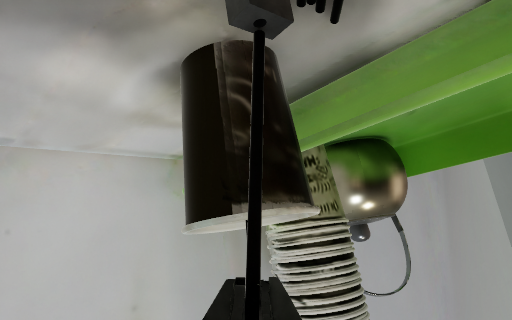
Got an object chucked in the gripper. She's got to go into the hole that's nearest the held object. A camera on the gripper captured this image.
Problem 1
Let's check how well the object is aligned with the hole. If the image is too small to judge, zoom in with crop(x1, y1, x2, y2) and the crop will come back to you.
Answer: crop(210, 0, 320, 110)
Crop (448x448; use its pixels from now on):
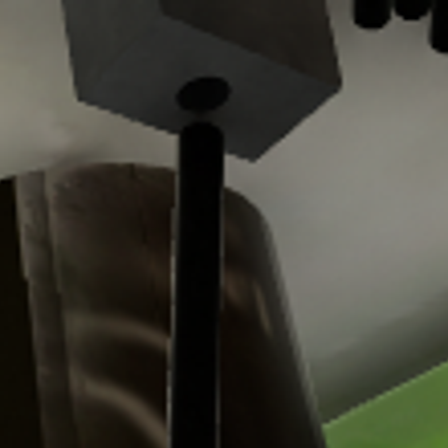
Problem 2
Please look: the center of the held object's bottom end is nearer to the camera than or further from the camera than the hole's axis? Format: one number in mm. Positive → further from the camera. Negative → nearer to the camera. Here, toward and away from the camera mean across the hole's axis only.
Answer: 2.8
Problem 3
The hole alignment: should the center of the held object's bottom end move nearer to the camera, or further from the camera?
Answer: Nearer
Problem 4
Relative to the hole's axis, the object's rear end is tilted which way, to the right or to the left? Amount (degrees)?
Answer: 9 degrees left
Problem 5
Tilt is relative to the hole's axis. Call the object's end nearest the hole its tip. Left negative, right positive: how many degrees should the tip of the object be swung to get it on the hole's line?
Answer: -9°
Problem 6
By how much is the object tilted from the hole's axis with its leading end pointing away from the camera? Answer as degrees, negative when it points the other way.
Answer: 5
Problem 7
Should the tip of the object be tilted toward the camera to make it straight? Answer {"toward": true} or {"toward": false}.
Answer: {"toward": true}
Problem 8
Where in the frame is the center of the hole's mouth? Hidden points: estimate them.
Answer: (203,94)
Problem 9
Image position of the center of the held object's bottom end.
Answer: (200,138)
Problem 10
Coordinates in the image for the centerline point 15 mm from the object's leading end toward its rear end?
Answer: (197,284)
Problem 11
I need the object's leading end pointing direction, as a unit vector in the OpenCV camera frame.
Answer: [0.02, -0.95, 0.31]
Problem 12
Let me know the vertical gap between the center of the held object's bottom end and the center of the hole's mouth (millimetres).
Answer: 2.3
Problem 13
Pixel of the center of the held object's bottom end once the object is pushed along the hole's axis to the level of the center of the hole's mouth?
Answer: (196,116)
